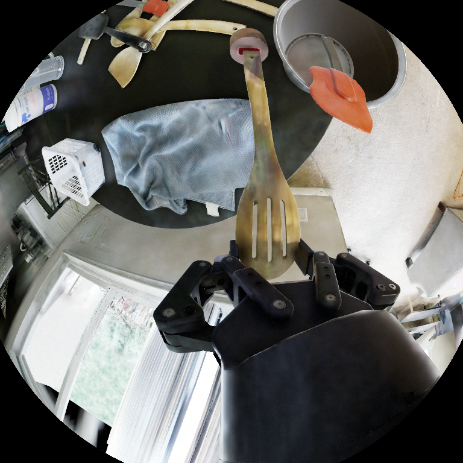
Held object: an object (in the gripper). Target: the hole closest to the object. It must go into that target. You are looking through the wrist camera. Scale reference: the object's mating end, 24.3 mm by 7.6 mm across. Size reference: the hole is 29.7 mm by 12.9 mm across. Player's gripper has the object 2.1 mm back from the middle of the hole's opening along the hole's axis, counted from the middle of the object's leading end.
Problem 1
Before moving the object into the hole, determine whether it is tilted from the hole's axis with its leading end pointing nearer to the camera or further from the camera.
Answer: Nearer
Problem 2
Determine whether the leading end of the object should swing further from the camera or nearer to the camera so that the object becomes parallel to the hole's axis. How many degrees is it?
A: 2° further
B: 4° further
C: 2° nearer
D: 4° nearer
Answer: B
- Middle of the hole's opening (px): (249, 51)
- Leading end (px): (251, 51)
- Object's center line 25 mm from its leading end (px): (252, 60)
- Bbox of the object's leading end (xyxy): [242, 49, 259, 53]
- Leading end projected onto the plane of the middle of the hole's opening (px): (251, 51)
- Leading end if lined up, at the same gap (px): (249, 52)
